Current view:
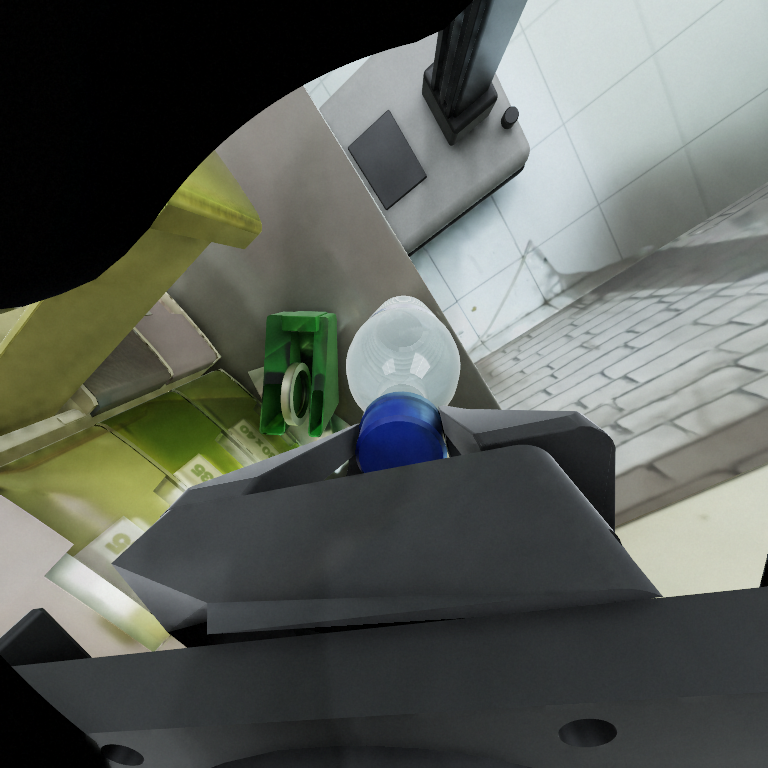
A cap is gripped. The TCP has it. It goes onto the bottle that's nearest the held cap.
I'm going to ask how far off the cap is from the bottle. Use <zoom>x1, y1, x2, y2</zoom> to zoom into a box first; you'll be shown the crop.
<zoom>350, 340, 500, 490</zoom>
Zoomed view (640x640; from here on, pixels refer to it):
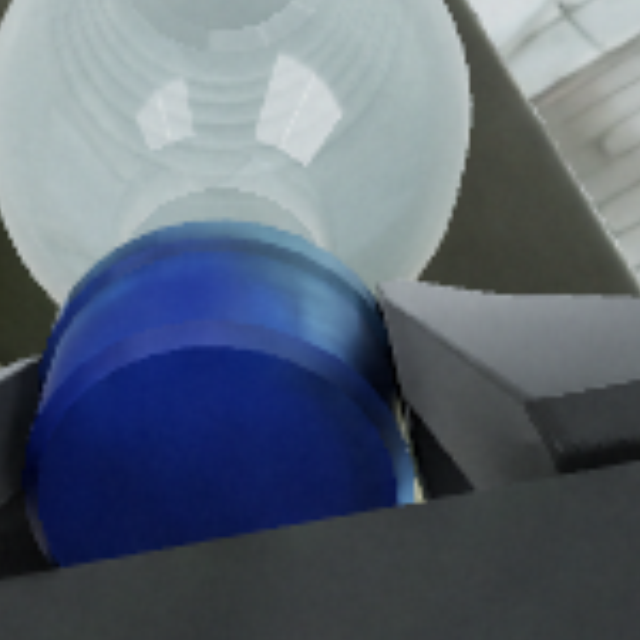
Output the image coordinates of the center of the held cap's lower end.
[220, 383]
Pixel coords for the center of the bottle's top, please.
[221, 288]
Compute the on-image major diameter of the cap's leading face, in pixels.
356
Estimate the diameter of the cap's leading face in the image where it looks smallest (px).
309
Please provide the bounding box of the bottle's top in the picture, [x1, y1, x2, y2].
[116, 188, 327, 381]
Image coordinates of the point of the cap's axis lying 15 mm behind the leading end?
[217, 471]
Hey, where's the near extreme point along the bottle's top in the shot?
[223, 187]
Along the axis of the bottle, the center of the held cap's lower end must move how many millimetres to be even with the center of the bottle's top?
30.1 mm
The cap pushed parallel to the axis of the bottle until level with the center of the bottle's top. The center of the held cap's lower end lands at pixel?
[222, 264]
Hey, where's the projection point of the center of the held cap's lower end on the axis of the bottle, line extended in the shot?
[220, 411]
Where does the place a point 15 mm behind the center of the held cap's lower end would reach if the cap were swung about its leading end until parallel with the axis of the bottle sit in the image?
[219, 466]
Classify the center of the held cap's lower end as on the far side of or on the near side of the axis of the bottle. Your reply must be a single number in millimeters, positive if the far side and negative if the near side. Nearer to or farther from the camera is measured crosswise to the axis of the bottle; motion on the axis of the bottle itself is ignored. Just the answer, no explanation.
-3.1
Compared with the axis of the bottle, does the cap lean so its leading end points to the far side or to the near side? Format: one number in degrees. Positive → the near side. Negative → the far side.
2.0
